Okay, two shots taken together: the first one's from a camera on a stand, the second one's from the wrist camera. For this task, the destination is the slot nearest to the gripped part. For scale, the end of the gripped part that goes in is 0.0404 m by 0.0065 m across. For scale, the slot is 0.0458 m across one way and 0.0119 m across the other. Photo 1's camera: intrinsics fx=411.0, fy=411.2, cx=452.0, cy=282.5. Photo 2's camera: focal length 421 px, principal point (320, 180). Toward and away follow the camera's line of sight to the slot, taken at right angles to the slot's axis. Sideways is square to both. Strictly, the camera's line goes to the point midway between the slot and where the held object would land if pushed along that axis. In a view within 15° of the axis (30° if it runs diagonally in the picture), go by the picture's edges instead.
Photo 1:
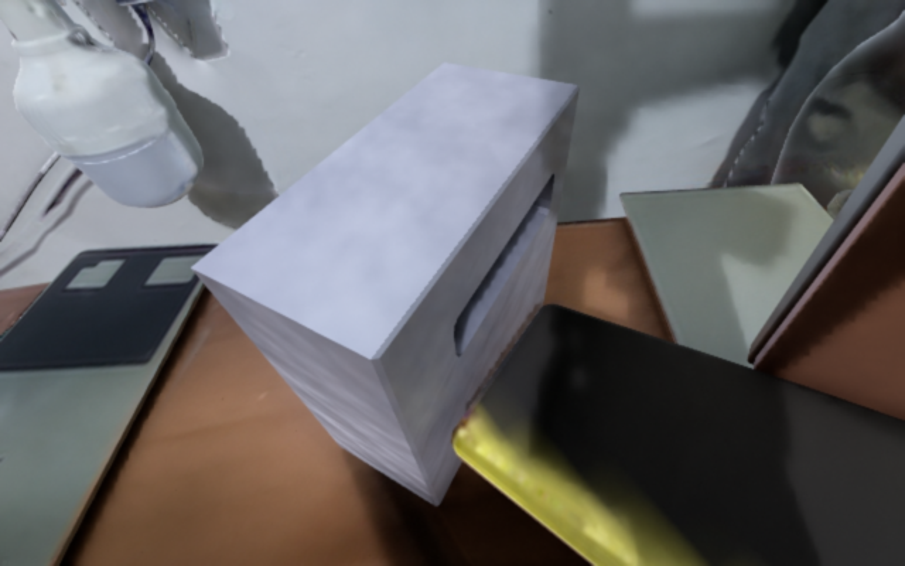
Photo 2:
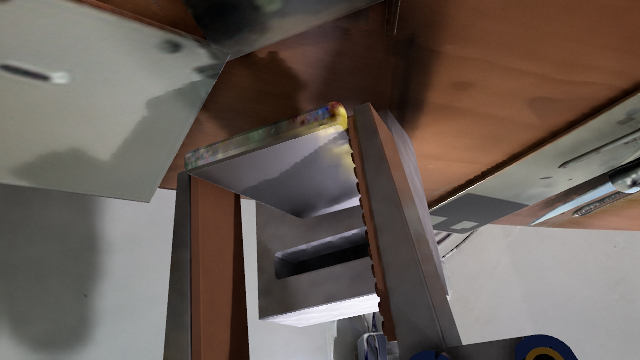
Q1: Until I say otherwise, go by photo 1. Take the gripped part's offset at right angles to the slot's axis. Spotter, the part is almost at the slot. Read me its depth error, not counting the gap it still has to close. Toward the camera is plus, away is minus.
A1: -5.1 mm
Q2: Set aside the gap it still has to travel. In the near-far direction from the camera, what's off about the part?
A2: It's too far from the camera.
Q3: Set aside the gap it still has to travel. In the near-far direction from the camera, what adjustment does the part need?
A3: Move it nearer the camera.
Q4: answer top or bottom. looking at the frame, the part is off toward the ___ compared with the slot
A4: bottom
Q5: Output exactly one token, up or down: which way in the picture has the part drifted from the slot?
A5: down
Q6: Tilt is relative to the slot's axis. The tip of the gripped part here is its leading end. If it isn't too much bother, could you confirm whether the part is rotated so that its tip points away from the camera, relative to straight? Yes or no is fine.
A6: Yes
